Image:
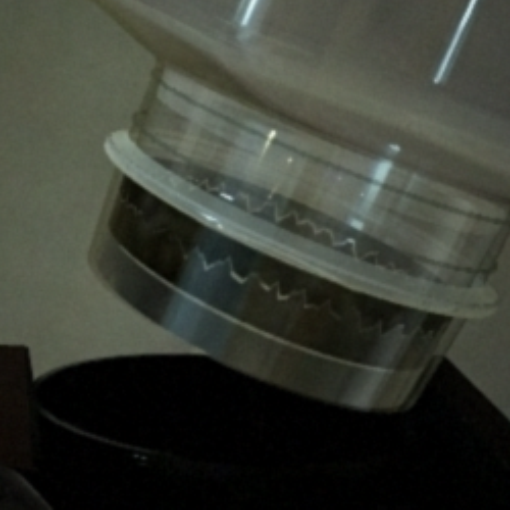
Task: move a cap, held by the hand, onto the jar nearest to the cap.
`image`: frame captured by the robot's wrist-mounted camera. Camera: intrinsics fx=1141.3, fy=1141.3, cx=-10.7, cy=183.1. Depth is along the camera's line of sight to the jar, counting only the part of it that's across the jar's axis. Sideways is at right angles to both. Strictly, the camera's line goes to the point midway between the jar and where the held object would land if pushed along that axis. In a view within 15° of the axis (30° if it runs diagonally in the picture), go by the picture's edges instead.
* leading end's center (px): [224, 400]
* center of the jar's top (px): [248, 318]
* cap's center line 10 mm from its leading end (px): [221, 471]
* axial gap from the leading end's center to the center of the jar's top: 10.0 mm
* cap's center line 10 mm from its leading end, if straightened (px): [196, 462]
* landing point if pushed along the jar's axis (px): [253, 336]
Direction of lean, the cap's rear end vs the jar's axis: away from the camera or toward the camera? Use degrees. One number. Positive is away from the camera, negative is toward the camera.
-3
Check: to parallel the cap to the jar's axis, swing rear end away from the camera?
yes
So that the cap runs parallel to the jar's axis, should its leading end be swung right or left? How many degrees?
right, 21°
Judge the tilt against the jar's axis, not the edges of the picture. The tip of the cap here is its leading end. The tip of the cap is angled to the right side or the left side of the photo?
It is angled to the left side.
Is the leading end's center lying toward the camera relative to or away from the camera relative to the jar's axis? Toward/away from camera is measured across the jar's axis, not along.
toward
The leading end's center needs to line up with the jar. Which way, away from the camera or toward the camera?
away
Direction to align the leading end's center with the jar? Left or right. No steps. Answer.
left
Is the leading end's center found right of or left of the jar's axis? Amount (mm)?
right, 1.6 mm
